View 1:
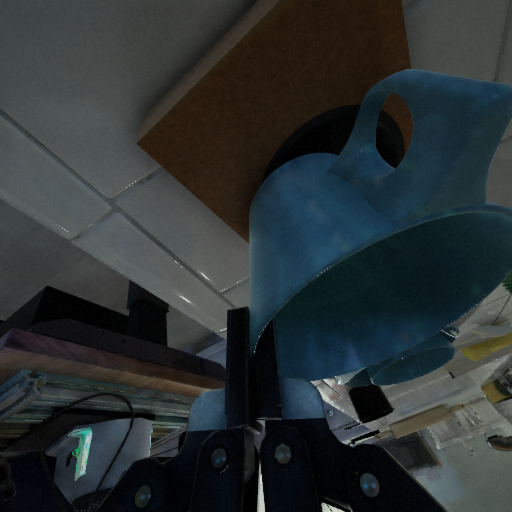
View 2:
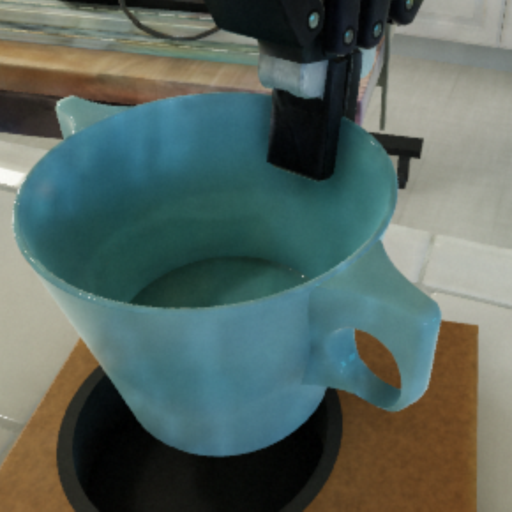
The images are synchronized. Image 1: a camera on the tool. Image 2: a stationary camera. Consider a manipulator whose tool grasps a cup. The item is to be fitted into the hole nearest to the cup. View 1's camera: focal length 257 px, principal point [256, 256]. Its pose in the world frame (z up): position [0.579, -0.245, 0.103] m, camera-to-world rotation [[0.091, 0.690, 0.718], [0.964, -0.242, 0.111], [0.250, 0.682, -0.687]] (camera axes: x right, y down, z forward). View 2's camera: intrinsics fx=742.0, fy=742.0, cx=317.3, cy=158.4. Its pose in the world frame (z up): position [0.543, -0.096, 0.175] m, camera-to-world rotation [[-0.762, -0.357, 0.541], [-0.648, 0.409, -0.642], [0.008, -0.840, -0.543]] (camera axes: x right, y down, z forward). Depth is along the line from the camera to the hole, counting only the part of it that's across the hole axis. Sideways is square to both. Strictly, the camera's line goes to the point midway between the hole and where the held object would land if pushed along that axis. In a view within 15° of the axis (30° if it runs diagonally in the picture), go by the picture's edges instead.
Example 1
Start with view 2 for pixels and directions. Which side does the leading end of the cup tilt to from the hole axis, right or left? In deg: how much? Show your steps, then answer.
Leading end at [229, 372]
50 mm back along its center line: [216, 246]
If it were straight, that would be at [219, 247]
The difference has a component of 2.8 px left
At about 3.72 px/mm, that's 2.8 / 3.72 = 0.8 mm
Its back end leans asin(0.8 / 50) = 1° that way, so its leading end points right
So: right, 1 deg

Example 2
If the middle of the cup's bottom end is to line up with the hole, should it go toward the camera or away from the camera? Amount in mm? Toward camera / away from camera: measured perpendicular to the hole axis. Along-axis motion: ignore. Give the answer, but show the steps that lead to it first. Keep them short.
View 2: leading end at [229, 372], hole at [202, 420]
View 1: leading end at [303, 207], hole at [332, 190]
Let g be the gap along the axis, d the offset away from view 2's camera, and s the offset to the right in view 2
s ≈ 9.4 mm
In view 2 it looks 12.3 mm out along the axis: 0.62 g + 0.78 d - 0.03 s = 12.3
In view 1 it looks -16.7 mm across the axis (right is positive): -0.98 d - 0.22 s = -16.7
Solving: g = 1.5 mm, d = 14.9 mm
So: toward, 14.9 mm

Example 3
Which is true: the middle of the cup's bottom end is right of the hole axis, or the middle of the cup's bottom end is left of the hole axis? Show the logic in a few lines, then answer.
Leading end at [229, 372], hole at [202, 420]
Gap along the axis ≈ 1.2 mm
Pushed straight in, it lands at [230, 375]
Its miss has a component of 31.8 px right
Scale that way ≈ 3.39 px/mm
Offset = 31.8 / 3.39 = 9.4 mm
So: right
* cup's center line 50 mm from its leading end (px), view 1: [350, 275]
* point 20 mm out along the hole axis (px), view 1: [351, 211]
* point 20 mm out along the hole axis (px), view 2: [197, 373]
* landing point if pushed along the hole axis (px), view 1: [302, 206]
